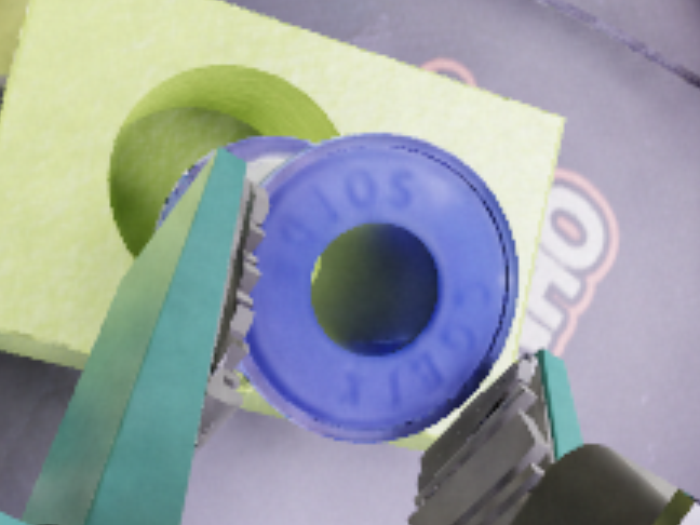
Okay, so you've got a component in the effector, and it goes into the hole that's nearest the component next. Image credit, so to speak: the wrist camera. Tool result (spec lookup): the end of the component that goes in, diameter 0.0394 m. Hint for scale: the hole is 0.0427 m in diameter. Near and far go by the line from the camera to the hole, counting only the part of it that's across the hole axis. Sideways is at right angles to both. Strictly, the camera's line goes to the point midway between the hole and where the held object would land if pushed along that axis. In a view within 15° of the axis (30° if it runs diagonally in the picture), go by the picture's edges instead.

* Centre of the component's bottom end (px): (271, 255)
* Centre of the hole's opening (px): (235, 186)
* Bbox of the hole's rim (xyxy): [108, 65, 354, 312]
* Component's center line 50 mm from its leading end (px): (368, 291)
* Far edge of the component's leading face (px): (373, 198)
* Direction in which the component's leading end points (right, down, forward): [-0.31, -0.15, 0.94]
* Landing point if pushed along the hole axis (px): (258, 261)
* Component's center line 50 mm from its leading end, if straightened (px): (373, 208)
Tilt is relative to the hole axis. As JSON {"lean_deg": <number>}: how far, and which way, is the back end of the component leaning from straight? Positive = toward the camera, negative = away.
{"lean_deg": 7}
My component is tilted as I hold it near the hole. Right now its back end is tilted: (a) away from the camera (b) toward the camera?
b
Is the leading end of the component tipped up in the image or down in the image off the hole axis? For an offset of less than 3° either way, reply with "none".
Up
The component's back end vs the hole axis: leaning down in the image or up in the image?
Down
